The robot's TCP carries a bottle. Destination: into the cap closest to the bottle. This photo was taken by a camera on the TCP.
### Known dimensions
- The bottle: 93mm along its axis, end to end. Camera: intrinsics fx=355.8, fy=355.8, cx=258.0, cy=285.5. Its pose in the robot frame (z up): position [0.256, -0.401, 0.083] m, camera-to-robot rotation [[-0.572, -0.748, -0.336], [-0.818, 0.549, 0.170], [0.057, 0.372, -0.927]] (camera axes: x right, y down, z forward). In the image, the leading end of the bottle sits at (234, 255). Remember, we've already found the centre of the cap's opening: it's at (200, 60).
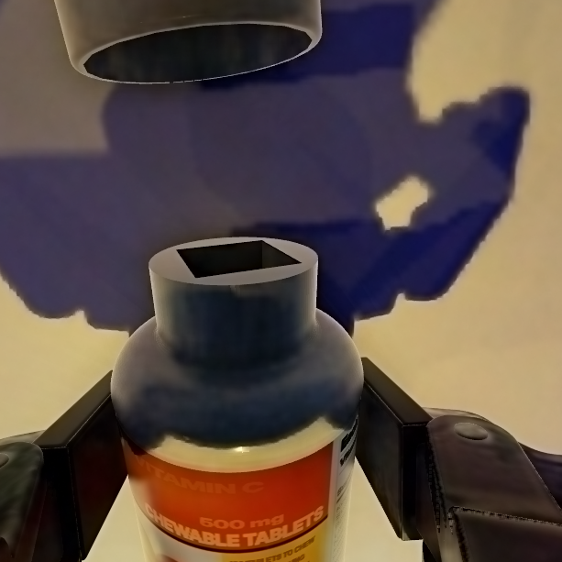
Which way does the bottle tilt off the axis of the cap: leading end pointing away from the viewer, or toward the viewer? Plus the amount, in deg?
Away, 1°
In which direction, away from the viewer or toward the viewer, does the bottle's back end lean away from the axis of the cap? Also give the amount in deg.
Toward, 1°
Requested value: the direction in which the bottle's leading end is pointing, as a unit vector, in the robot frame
[0.83, -0.56, -0.02]
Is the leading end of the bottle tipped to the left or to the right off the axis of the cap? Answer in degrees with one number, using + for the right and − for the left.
+6
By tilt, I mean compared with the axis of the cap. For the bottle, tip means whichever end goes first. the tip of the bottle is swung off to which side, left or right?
right
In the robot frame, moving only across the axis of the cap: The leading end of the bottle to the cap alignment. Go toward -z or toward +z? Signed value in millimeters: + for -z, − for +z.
-2.2
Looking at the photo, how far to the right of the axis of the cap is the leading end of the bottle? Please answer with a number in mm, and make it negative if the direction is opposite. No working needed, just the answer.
+0.5
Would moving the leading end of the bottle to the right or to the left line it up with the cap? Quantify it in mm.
Left, 0.5 mm
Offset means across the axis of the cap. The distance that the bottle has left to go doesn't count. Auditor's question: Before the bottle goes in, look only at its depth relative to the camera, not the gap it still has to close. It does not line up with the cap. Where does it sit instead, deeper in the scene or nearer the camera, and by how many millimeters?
Deeper in the scene, 2.2 mm
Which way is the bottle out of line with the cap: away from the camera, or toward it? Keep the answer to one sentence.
It is out of line away from the camera.
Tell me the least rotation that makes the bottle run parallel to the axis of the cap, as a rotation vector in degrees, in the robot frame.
[-1, -1, 6]
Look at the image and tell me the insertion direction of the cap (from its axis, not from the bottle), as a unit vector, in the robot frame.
[0.88, -0.47, 0.00]
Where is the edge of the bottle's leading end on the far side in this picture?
(231, 237)
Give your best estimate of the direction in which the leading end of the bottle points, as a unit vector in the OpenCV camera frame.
[-0.02, -0.93, -0.36]
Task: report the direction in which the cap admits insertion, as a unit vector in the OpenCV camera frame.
[-0.12, -0.92, -0.38]
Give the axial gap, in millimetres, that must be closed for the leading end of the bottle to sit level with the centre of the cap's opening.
35.2 mm
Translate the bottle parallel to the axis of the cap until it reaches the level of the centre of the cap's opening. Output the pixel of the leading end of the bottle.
(204, 62)
